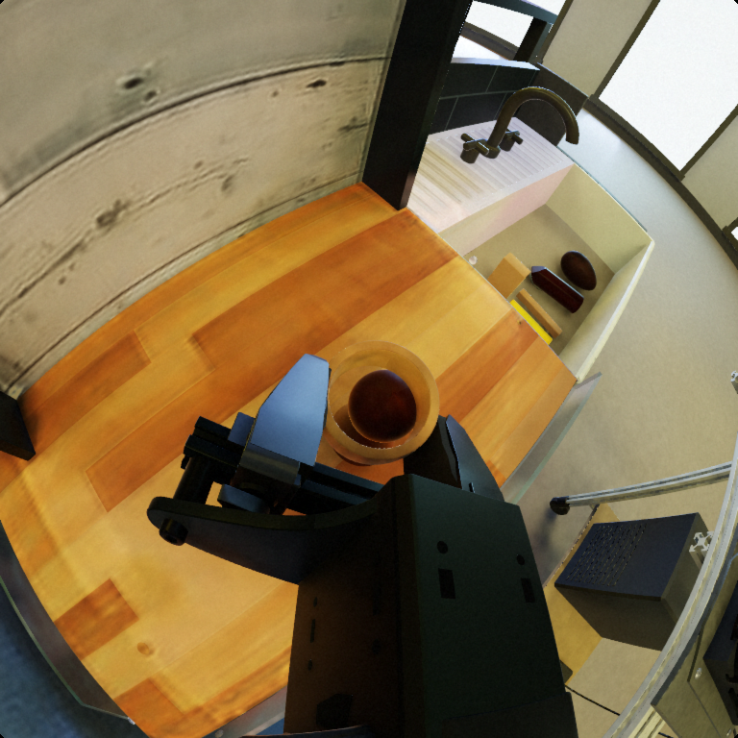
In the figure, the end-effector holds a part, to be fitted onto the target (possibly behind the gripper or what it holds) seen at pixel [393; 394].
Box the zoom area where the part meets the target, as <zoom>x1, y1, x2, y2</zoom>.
<zoom>280, 330, 450, 500</zoom>
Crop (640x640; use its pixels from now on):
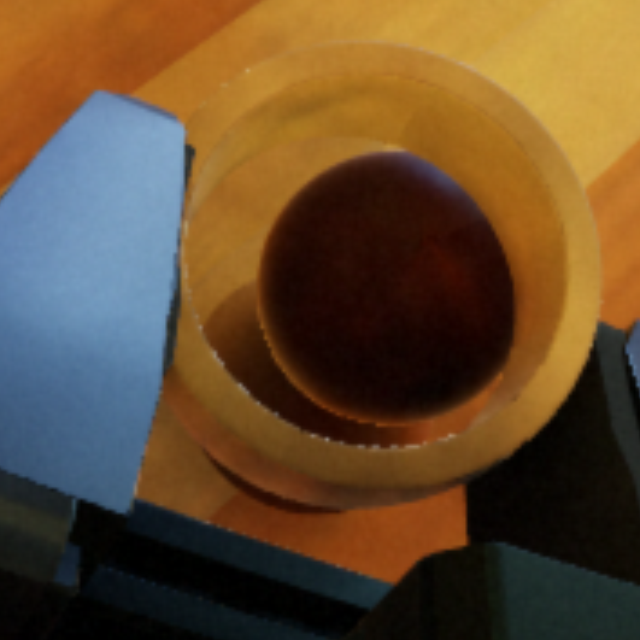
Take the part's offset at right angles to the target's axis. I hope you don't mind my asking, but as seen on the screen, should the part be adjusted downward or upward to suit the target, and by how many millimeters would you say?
Upward, 7.2 mm
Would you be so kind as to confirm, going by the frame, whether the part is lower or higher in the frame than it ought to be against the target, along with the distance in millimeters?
Lower, 7.2 mm
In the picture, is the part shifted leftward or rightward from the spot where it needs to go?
It's shifted leftward.
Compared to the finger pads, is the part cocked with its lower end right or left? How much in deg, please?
13 degrees right
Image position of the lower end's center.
[348, 298]
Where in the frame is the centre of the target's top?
[430, 242]
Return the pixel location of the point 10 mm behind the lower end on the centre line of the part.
[368, 270]
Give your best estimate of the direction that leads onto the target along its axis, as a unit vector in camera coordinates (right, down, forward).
[-0.18, 0.37, 0.91]
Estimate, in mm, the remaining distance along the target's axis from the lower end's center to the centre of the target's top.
3.0 mm
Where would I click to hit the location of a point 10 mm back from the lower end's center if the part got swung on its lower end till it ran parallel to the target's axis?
[369, 268]
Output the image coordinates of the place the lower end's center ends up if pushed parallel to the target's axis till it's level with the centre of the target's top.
[342, 306]
